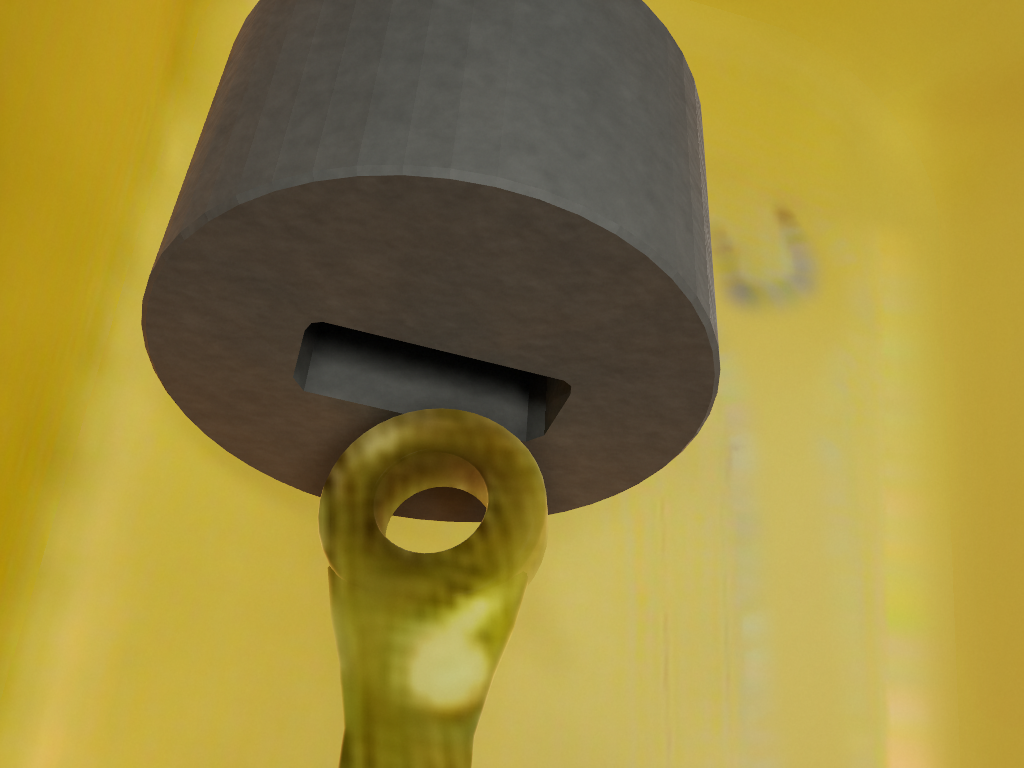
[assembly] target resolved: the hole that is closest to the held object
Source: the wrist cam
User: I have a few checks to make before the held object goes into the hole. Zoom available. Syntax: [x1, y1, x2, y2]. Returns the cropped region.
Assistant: [140, 138, 770, 768]
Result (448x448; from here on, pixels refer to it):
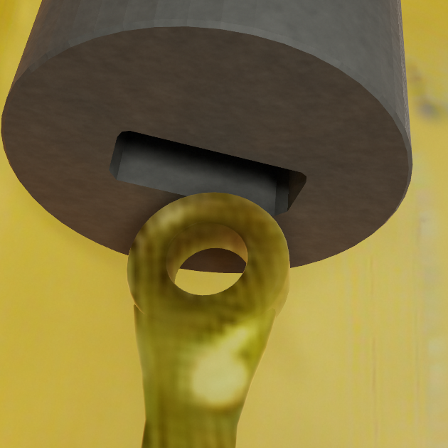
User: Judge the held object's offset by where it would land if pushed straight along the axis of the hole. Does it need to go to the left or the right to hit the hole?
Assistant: left
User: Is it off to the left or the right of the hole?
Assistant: right
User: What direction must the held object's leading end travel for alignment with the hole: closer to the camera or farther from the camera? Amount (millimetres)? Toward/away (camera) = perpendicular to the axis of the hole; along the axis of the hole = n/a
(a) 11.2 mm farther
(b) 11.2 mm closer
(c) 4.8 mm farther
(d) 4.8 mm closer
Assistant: d
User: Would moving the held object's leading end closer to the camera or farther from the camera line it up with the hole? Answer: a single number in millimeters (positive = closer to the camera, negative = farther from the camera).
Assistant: 4.8
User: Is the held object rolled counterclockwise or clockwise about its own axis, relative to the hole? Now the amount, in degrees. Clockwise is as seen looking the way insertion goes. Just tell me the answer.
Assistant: 22 deg counterclockwise
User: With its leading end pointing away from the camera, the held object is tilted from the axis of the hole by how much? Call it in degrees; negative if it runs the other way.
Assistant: -1
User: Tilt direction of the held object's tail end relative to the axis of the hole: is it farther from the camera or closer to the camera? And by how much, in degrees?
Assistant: 1 deg farther
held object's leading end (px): (217, 202)
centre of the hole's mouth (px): (207, 176)
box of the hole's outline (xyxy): [106, 128, 311, 218]
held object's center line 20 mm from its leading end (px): (203, 325)
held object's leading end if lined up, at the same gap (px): (206, 182)
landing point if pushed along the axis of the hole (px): (218, 196)
